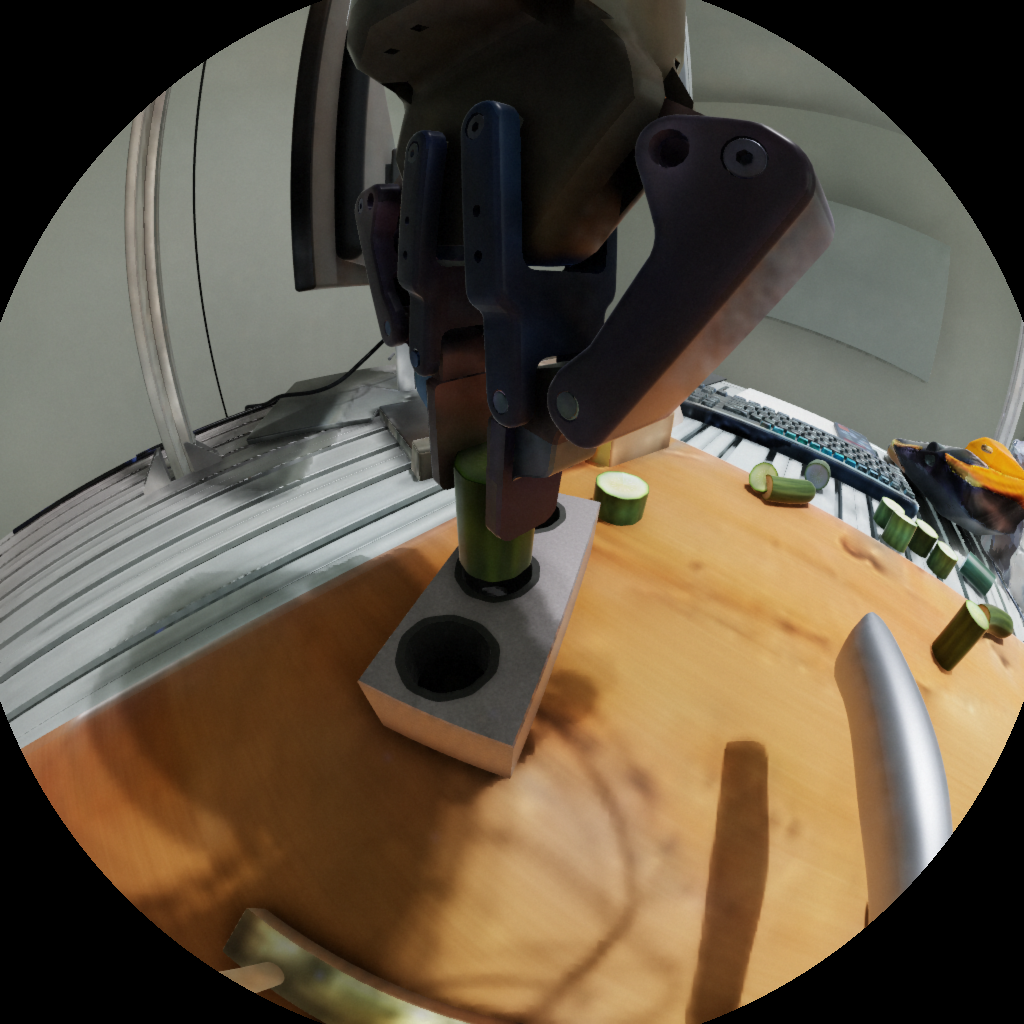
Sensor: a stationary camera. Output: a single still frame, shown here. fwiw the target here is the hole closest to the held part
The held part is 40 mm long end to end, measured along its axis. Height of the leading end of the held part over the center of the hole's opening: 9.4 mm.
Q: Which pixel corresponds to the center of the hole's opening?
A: [496, 569]
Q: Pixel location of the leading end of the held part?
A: [495, 554]
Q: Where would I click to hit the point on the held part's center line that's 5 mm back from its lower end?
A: [495, 544]
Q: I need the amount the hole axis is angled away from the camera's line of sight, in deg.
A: 46°
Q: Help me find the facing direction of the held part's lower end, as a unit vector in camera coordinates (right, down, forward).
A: [-0.04, 0.79, 0.62]
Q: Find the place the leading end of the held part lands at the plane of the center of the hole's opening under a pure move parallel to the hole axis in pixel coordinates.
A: [495, 572]
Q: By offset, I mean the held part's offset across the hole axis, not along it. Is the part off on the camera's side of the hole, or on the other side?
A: the camera's side
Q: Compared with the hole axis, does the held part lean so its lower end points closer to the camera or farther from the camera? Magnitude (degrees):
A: Farther, 3°
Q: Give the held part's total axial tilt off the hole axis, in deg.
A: 3°
